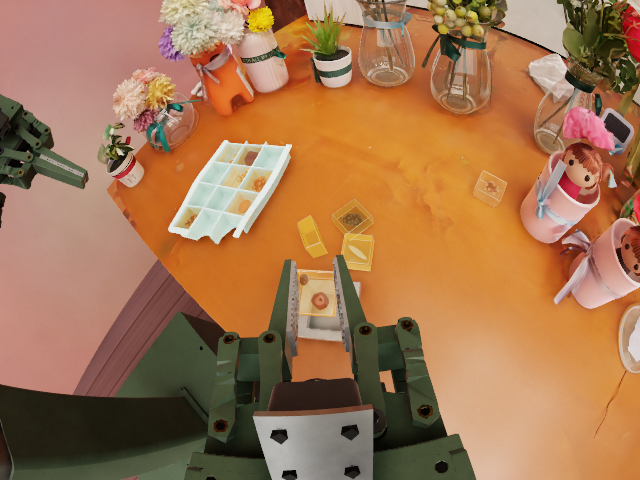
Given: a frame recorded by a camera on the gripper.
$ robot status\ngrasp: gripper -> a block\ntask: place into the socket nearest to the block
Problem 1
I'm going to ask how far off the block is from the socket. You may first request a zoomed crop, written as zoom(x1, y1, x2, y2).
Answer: zoom(290, 240, 390, 340)
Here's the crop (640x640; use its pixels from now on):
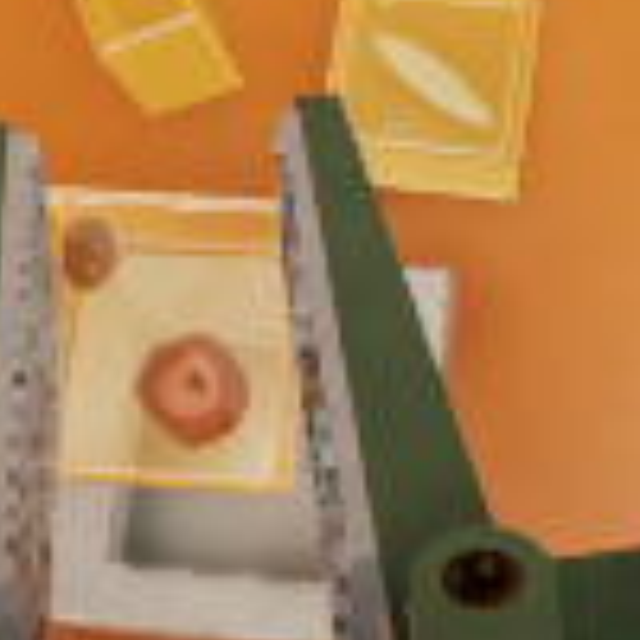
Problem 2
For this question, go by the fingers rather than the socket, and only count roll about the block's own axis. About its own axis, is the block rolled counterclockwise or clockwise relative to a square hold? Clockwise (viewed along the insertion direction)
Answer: clockwise
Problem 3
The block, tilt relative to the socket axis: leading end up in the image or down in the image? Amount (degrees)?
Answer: up, 2°
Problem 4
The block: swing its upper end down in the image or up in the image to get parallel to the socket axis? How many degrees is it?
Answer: up, 2°
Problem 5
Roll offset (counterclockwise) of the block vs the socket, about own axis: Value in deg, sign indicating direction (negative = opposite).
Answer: 2
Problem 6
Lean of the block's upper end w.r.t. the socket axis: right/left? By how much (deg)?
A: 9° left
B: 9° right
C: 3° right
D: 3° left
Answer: B
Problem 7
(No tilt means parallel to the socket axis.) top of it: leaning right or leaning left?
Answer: right
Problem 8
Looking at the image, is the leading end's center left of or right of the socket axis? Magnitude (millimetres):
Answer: left, 1 mm
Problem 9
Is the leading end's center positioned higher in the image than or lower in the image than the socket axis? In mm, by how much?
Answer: higher, 4 mm
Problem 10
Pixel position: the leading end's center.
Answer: (172, 361)
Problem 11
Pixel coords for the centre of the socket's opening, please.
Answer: (233, 451)
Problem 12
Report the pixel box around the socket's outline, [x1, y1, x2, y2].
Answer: [104, 324, 361, 585]
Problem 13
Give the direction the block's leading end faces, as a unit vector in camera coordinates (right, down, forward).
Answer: [0.04, 0.40, 0.92]
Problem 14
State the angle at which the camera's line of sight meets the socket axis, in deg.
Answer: 15°
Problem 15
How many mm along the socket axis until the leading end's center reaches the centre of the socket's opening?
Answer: Can't tell exactly when looking along the axis: about 18 to 43 mm. A side view would settle it.
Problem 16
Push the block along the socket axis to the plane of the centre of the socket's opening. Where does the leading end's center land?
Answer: (229, 425)
